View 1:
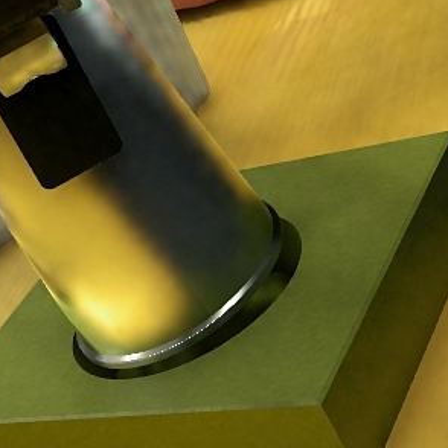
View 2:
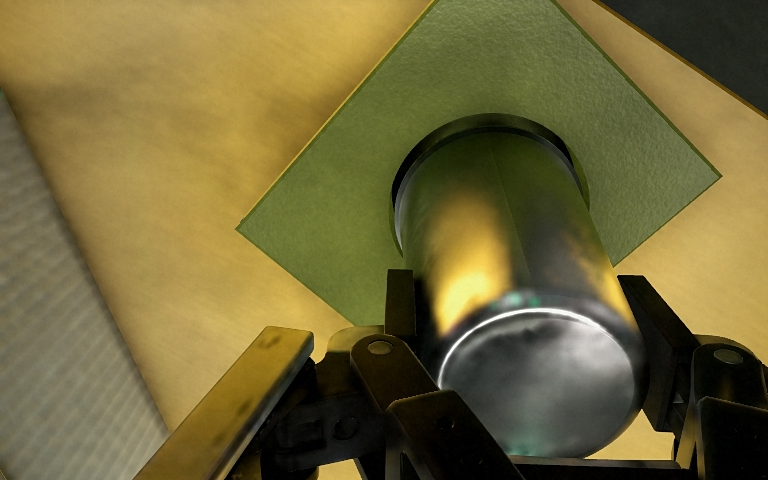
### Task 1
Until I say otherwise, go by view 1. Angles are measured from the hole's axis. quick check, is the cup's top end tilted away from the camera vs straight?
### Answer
no
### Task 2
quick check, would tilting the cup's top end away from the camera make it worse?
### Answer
no
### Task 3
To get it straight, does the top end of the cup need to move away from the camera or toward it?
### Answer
Away
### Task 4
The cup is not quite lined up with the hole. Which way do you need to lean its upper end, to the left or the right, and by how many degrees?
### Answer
To the right, 5°
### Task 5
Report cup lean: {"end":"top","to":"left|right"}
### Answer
{"end":"top","to":"left"}
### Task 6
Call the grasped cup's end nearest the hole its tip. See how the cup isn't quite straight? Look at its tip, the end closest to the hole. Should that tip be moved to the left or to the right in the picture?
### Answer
Left
